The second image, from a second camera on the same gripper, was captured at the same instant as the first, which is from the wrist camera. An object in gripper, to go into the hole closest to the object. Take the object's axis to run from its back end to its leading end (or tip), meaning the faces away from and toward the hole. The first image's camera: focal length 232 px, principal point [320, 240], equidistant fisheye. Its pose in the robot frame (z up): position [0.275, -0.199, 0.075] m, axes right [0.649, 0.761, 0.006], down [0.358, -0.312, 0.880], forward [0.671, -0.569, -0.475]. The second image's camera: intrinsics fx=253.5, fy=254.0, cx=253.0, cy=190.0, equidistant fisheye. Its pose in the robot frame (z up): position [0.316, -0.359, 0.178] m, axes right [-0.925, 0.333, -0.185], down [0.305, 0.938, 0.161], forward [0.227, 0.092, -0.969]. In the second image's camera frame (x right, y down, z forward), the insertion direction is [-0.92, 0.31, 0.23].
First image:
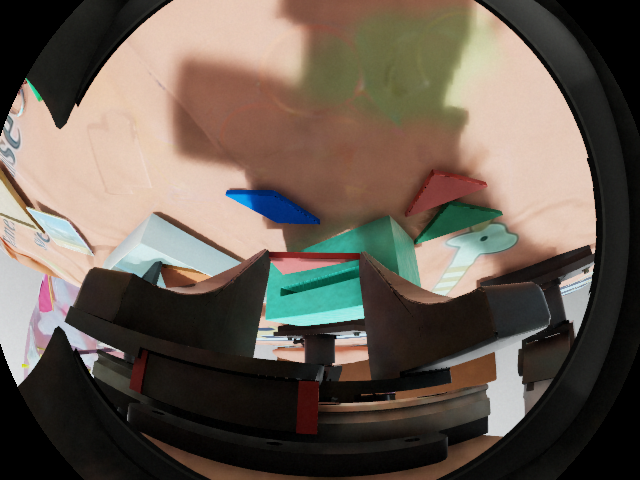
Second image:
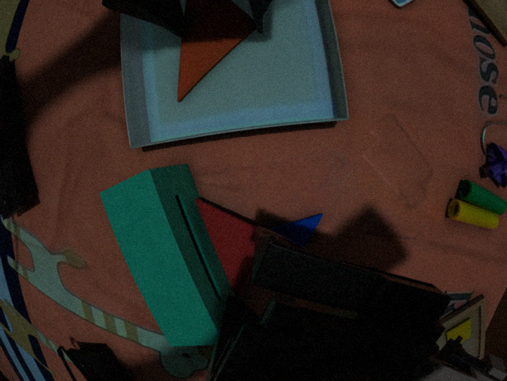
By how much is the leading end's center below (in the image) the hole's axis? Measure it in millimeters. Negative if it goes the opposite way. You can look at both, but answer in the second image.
+2.2
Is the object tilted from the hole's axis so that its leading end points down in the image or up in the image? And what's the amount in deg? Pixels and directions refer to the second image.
Down, 4°
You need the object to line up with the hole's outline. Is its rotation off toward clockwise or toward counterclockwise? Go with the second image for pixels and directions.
It's off toward clockwise.
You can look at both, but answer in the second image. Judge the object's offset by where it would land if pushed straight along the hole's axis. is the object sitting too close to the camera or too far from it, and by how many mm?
too far from the camera, 11.7 mm
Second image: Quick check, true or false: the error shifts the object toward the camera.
False
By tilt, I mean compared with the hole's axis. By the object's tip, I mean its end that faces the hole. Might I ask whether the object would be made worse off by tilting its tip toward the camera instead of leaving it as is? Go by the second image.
No
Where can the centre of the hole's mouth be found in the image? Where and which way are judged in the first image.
[317, 282]
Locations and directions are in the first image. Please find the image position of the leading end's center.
[315, 265]
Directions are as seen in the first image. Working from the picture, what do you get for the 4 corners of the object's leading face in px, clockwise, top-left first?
[283, 270], [360, 253], [360, 259], [283, 274]
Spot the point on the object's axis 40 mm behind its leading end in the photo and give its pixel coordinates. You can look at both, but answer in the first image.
[271, 255]
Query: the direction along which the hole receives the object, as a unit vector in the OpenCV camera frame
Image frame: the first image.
[0.65, 0.36, 0.67]
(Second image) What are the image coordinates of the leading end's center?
[216, 250]
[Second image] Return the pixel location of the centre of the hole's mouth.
[199, 251]
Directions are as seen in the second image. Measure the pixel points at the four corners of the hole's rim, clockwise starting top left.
[174, 195], [180, 193], [223, 299], [220, 305]
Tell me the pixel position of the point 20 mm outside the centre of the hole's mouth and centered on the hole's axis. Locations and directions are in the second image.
[224, 245]
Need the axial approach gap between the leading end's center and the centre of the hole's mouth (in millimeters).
8.0 mm
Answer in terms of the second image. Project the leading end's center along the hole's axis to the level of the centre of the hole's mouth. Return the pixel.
[207, 252]
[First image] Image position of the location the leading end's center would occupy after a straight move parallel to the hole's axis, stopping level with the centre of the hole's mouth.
[322, 268]
